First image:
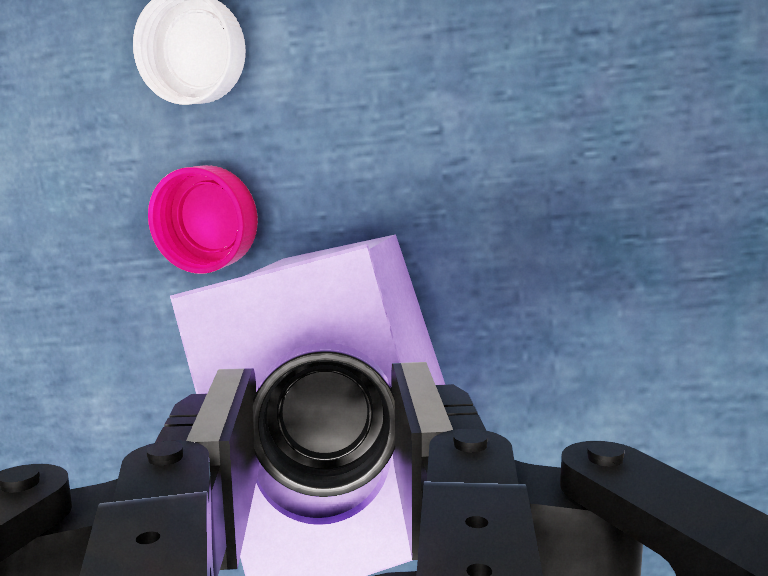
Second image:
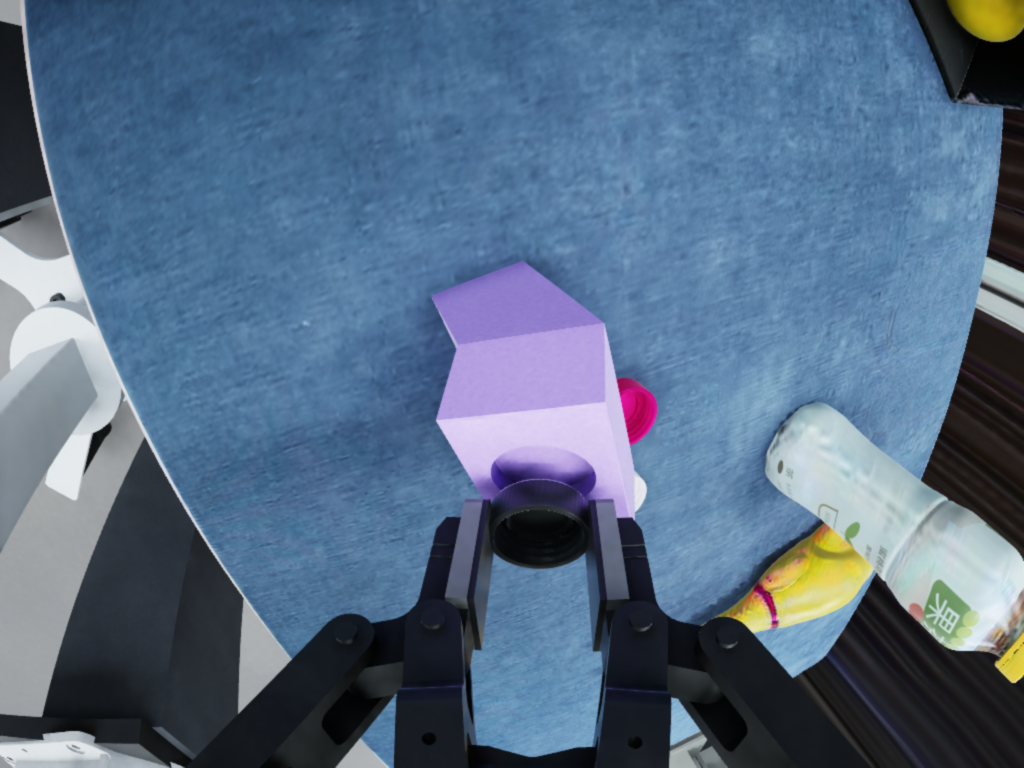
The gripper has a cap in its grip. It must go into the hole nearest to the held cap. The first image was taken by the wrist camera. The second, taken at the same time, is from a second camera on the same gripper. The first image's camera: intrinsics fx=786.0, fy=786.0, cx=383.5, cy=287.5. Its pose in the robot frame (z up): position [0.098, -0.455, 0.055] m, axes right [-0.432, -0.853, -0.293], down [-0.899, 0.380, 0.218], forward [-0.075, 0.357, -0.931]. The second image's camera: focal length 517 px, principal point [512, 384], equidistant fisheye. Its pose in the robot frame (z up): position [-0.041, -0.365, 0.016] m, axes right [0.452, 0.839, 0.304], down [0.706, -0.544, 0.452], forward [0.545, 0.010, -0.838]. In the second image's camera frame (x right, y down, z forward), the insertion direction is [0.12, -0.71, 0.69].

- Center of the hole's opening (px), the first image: [321, 453]
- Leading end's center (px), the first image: [325, 410]
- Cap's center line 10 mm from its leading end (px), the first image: [324, 424]
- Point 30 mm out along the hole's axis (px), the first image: [332, 478]
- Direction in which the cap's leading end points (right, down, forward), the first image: [-0.07, -0.12, 0.99]
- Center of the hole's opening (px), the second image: [543, 477]
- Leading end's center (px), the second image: [539, 511]
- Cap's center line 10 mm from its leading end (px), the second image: [539, 538]
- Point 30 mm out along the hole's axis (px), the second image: [532, 575]
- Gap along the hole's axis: 5.5 mm
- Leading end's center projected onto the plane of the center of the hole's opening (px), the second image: [541, 495]
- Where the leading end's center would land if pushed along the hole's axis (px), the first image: [323, 407]

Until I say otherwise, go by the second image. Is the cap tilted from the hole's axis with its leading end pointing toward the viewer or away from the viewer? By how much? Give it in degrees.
11° away

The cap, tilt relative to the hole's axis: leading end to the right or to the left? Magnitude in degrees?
4° left

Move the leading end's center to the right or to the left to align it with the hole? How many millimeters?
0.0 mm

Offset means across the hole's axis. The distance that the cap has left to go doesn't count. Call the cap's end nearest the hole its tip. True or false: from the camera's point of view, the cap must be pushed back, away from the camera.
False

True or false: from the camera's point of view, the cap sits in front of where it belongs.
False

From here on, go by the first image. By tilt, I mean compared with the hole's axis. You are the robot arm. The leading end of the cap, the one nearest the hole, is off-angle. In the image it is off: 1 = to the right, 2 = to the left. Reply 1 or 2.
1

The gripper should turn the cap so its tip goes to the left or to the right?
So the tip goes to the left.
